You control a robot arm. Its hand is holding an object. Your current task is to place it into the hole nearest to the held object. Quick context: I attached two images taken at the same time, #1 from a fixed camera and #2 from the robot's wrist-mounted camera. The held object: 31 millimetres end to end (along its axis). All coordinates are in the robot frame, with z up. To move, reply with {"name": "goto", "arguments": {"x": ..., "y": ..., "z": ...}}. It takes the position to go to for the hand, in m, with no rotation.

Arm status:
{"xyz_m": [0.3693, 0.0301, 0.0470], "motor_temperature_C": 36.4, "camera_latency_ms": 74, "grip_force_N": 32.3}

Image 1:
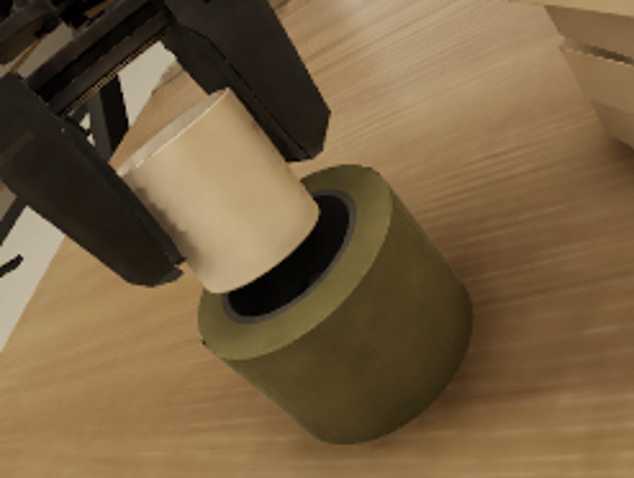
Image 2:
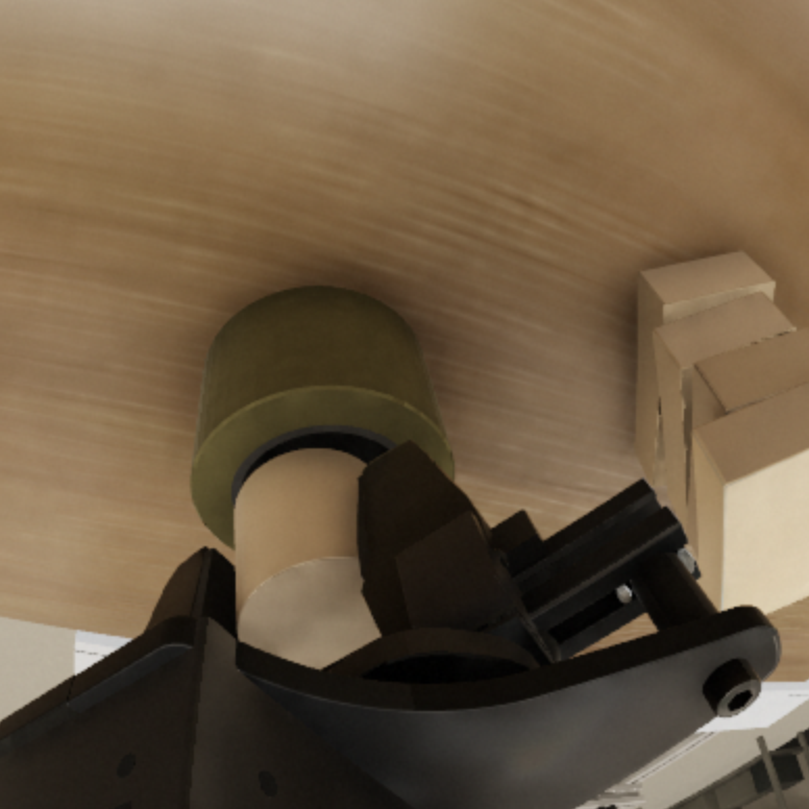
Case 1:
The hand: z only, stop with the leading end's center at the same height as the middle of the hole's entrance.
{"name": "goto", "arguments": {"x": 0.3693, "y": 0.0301, "z": 0.0428}}
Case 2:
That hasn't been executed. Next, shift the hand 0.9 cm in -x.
{"name": "goto", "arguments": {"x": 0.3603, "y": 0.0301, "z": 0.0470}}
